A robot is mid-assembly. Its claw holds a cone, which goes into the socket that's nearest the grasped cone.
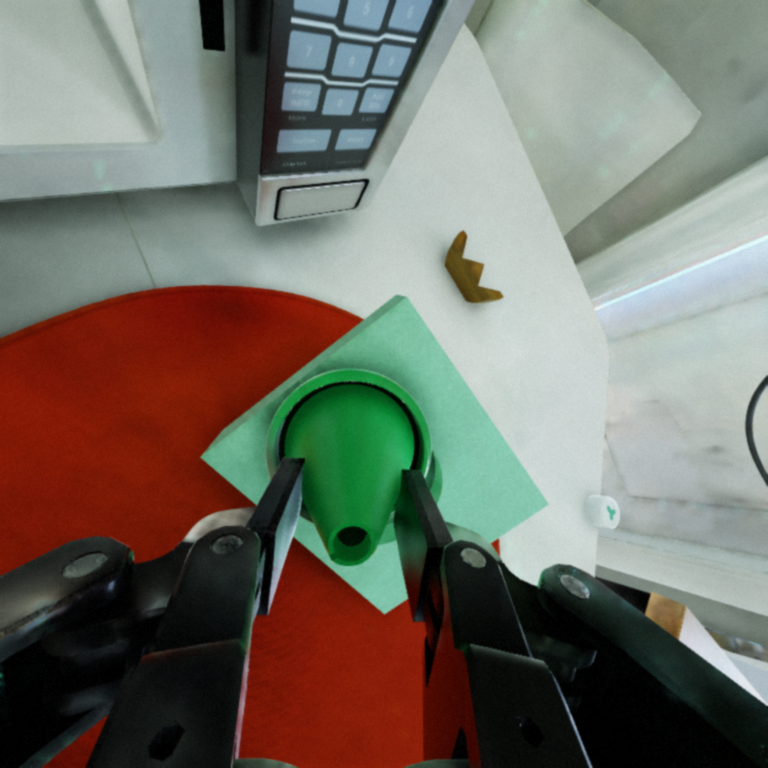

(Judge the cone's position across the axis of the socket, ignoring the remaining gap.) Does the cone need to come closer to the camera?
No.
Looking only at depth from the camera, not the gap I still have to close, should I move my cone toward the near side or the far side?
Toward the far side.
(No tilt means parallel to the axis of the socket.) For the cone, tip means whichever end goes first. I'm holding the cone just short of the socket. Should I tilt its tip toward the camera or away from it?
Toward the camera.
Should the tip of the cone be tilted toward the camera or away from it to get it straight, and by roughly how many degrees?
Toward the camera, 10°
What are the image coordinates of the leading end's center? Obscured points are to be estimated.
(350, 445)
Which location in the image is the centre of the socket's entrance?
(373, 489)
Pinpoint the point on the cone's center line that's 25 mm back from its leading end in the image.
(351, 467)
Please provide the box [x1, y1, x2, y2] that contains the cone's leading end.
[271, 368, 426, 517]
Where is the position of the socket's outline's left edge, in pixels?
(301, 499)
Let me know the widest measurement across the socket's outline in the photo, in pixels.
143
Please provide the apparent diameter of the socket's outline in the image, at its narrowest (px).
119
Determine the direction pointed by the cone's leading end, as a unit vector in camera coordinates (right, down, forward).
[-0.11, -0.13, 0.99]
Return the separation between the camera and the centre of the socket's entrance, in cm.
16.8 cm
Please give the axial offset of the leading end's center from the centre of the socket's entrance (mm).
9
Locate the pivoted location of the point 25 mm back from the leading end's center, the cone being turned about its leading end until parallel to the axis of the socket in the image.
(352, 478)
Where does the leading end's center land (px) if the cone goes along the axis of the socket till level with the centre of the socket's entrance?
(350, 436)
